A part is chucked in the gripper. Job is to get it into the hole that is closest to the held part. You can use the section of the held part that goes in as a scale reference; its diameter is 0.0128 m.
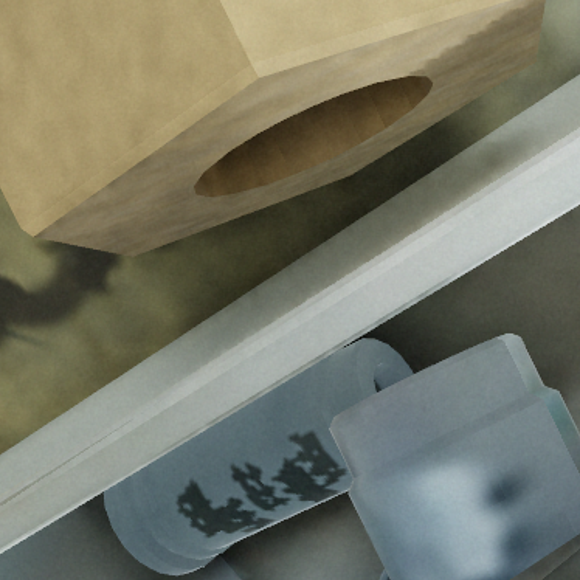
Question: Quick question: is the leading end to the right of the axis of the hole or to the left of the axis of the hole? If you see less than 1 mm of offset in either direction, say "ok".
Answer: ok
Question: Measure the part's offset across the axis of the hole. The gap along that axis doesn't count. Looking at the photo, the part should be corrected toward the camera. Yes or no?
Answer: No
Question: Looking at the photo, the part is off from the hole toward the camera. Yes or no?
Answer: Yes
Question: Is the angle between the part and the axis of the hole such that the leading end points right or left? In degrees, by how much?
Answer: 0.2° right
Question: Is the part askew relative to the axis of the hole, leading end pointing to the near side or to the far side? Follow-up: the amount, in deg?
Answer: 3.4° to the far side
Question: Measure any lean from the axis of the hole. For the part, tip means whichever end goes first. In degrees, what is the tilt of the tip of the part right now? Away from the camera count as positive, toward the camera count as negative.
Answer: +3.4°
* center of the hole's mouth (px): (315,138)
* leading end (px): (422,376)
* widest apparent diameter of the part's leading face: 210 px
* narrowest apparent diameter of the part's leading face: 11 px
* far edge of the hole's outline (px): (326,160)
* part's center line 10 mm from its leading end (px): (502,540)
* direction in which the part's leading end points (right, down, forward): [-0.44, -0.90, 0.00]
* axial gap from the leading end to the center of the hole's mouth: 15.1 mm
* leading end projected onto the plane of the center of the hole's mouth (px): (298,125)
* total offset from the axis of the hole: 4.9 mm
